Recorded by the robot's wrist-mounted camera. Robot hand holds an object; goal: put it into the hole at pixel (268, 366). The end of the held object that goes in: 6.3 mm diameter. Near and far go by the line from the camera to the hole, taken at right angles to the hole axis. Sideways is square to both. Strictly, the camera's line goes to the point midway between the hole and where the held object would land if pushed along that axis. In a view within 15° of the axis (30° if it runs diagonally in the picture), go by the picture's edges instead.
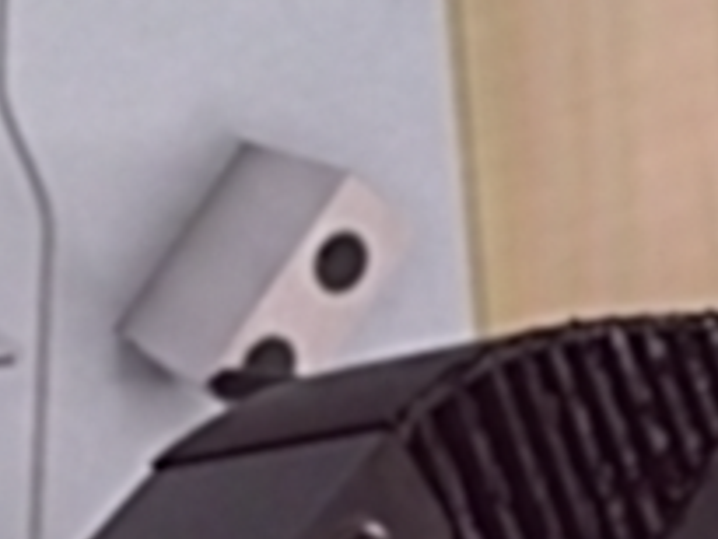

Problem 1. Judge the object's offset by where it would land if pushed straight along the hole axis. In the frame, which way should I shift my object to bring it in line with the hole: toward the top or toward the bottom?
top
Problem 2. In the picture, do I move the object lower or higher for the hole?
Move it higher in the picture.
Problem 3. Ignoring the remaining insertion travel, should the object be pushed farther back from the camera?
Yes.
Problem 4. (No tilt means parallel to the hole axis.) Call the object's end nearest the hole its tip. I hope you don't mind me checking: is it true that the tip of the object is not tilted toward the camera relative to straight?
Yes
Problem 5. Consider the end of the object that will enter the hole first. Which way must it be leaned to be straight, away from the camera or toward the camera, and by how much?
Toward the camera, 11°
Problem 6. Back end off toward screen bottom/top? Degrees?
Toward screen top, 9°
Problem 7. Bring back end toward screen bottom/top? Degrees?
Toward screen bottom, 9°
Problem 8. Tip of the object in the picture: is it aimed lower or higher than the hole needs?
lower
